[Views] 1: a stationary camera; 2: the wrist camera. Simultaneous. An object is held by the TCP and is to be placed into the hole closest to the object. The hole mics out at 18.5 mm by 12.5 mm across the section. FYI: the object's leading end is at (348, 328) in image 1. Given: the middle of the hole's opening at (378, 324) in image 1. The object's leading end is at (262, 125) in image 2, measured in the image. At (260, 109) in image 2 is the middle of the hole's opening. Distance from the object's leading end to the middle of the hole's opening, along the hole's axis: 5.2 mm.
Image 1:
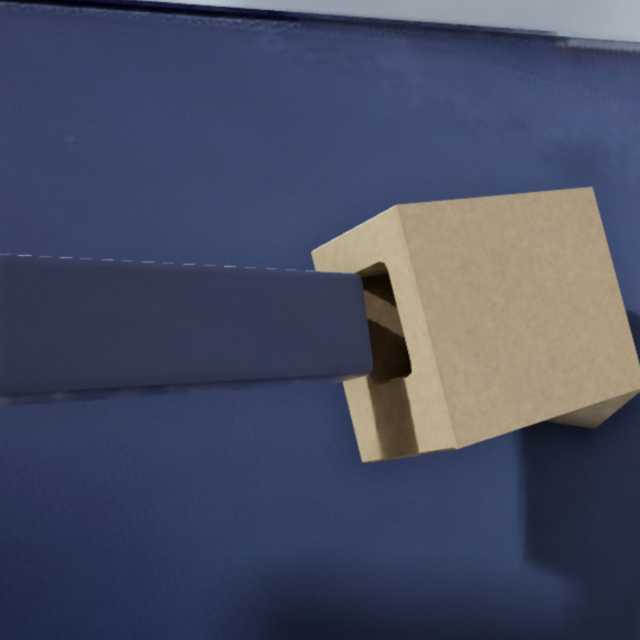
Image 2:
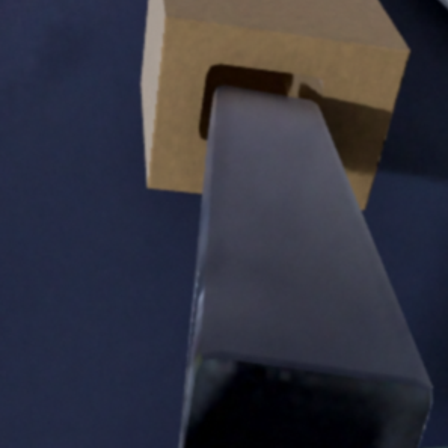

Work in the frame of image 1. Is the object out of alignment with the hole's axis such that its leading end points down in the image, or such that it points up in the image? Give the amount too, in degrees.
8° down
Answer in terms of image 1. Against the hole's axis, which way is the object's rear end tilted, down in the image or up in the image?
up
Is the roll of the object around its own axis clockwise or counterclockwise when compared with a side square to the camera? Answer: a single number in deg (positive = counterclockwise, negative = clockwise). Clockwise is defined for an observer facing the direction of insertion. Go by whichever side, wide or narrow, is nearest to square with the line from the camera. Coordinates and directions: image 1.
11
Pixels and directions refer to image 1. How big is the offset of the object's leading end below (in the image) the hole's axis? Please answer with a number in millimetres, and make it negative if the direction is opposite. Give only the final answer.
-0.3
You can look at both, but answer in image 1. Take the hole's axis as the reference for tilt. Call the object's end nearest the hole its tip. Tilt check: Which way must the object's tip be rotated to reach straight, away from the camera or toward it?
The tip must be rotated 11° toward the camera.
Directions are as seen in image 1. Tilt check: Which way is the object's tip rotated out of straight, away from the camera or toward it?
The tip is rotated 11° away from the camera.
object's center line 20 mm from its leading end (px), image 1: (234, 329)
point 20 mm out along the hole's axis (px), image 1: (260, 347)
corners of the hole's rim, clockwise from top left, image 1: (346, 277), (385, 258), (414, 375), (372, 386)
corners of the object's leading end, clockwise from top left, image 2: (215, 82), (320, 100), (307, 166), (205, 149)
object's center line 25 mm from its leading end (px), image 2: (268, 169)
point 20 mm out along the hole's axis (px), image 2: (277, 169)
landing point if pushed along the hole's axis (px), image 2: (258, 110)
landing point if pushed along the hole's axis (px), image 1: (377, 322)
